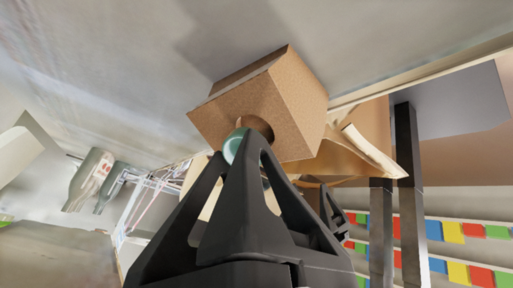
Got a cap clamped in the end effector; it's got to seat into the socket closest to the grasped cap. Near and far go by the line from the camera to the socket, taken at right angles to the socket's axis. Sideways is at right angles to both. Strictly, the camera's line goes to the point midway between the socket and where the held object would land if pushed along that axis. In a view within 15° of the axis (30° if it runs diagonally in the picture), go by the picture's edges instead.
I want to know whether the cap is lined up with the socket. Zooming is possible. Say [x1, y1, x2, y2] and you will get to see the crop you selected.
[210, 100, 310, 200]
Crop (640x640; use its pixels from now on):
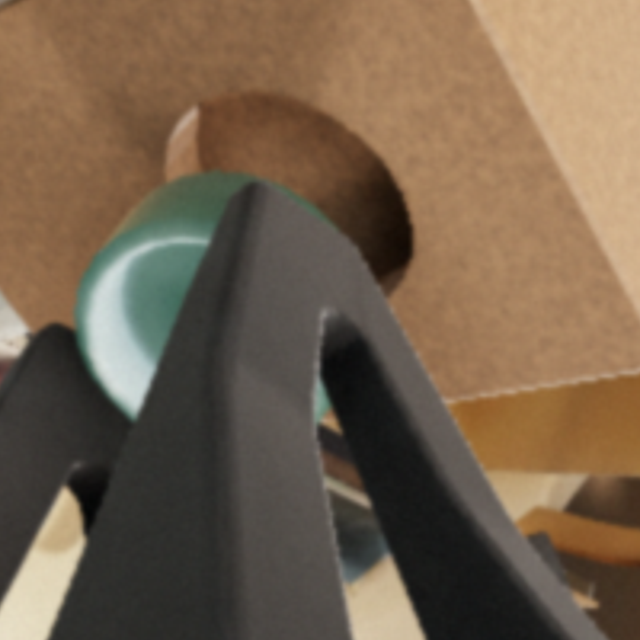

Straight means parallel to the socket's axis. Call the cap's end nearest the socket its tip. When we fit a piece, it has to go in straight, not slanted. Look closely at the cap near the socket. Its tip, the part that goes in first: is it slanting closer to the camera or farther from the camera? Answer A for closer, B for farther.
B

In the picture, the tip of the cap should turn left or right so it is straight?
right

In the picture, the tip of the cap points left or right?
left

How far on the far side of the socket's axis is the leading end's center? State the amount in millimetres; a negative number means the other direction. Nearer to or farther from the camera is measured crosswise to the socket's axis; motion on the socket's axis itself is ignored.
5.1

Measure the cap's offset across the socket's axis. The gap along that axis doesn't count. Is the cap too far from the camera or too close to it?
Too far from the camera, by 5.1 mm.
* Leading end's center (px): (236, 290)
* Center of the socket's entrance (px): (284, 211)
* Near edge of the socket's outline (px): (348, 127)
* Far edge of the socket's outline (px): (230, 282)
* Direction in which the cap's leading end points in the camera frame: [0.24, -0.48, 0.84]
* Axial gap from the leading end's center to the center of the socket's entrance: 8.9 mm
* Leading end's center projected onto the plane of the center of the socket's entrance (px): (272, 242)
